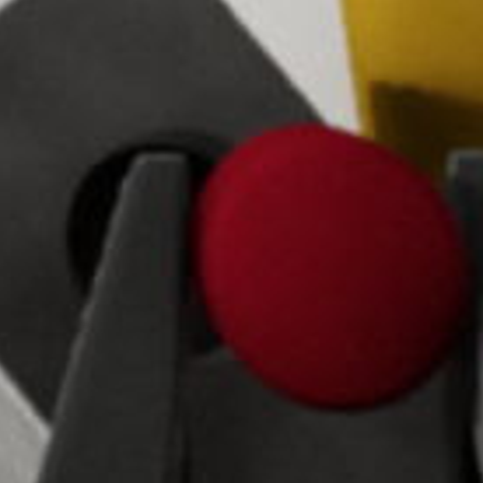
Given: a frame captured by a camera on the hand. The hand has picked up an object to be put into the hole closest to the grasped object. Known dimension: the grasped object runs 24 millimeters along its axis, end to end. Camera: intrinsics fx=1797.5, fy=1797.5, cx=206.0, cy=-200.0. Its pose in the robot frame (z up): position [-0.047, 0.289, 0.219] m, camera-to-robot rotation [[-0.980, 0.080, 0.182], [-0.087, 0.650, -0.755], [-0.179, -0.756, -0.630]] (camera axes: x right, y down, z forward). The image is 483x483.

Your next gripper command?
Tilt the object's tail end 4.8° right and 5.5° up in the image, pivoting on its leading end. Move the object 5 mm left and 2 mm up in the image. Then push it straight in.

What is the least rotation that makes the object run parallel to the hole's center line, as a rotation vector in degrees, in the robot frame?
[5, -3, 4]

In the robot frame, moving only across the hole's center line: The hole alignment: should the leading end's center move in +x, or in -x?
+x

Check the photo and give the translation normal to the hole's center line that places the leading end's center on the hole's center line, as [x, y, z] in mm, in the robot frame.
[4.9, -0.5, 2.5]

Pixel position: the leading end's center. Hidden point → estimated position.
(314, 254)

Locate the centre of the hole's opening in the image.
(181, 246)

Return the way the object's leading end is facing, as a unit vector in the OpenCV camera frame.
[-0.07, 0.19, 0.98]

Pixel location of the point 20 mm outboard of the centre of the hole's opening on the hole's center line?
(219, 235)

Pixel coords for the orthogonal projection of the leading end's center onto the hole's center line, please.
(239, 229)

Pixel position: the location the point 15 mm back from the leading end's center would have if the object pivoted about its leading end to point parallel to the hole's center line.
(366, 244)

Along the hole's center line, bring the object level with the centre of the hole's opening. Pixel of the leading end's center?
(243, 267)
